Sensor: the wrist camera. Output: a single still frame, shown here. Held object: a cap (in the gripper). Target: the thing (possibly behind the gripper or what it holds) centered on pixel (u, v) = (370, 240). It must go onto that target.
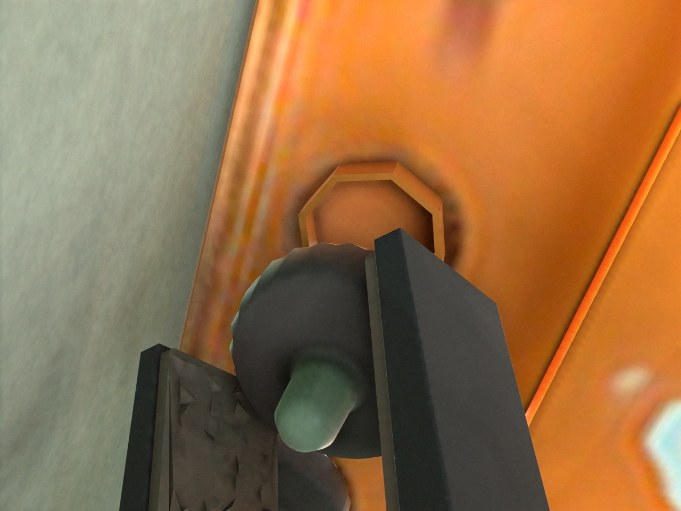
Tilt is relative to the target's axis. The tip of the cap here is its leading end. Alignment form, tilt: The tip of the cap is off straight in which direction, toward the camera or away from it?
The tip is off straight by 4.3° toward the camera.
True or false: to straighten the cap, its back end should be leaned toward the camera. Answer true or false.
true
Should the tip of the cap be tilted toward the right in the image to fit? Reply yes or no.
no
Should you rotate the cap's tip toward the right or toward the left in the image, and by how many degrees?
Toward the left, 5.4°
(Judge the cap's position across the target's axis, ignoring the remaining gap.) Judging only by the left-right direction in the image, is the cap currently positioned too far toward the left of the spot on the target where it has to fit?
No
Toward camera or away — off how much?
1 mm away from the camera.
